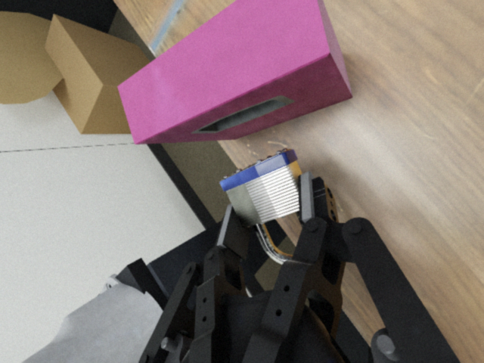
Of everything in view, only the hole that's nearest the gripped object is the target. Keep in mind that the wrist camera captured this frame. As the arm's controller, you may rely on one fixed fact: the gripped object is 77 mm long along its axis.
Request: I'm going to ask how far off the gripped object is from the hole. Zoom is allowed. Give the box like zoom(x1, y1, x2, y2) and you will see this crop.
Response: zoom(90, 60, 350, 320)
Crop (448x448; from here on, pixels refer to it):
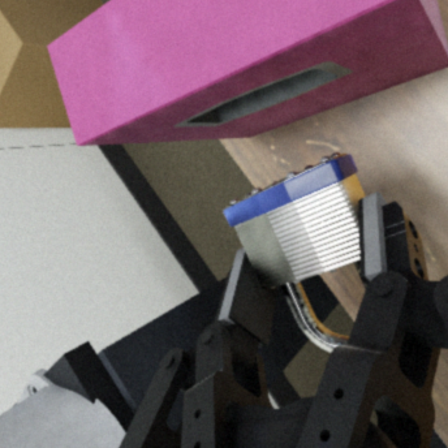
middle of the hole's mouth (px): [260, 99]
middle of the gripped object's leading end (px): [281, 176]
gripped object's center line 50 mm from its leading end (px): [333, 293]
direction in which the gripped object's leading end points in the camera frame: [-0.41, -0.91, -0.02]

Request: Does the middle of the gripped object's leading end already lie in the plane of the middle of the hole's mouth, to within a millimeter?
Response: no
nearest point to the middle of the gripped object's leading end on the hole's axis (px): [281, 176]
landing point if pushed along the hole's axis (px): [261, 102]
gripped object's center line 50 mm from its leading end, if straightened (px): [314, 298]

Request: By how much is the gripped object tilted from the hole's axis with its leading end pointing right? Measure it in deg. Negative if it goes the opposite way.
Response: -8.7

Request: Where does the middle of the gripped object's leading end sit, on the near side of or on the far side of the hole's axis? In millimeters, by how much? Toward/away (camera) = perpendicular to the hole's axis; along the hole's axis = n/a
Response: Unclear from this view: somewhere between 0.0 mm and 11.0 mm to the far side. I'd look again from closer, or from another side.

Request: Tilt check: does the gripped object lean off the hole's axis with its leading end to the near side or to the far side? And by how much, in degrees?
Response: far side, 1.6°

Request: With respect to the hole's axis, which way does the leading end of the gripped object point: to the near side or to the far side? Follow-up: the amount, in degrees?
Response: far side, 1.6°
